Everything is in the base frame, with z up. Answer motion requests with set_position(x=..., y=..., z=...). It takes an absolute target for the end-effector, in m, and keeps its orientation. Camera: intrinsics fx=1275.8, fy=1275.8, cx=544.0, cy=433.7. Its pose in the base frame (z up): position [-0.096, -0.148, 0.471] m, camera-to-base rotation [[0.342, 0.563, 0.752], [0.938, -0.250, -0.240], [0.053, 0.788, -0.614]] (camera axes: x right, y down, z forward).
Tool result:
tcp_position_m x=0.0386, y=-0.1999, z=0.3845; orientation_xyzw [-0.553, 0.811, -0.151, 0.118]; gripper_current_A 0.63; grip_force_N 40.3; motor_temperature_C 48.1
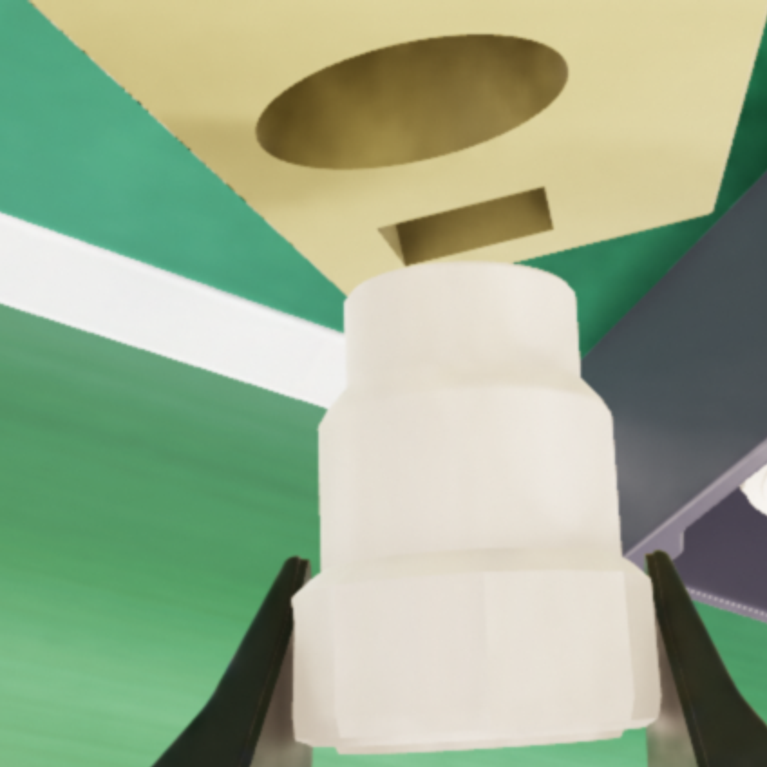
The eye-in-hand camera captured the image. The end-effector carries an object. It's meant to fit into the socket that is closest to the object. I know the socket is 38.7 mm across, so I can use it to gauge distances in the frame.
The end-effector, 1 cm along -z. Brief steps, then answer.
Now at x=0.0386, y=-0.1999, z=0.3845
Move by x=0.0000, y=0.0000, z=-0.0100
x: 0.0386 + 0.0000 = 0.0386
y: -0.1999 + 0.0000 = -0.1999
z: 0.3845 - 0.0100 = 0.3745
So: set_position(x=0.0386, y=-0.1999, z=0.3745)
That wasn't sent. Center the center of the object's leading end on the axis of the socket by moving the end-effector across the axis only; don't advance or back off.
set_position(x=0.0283, y=-0.1964, z=0.3913)
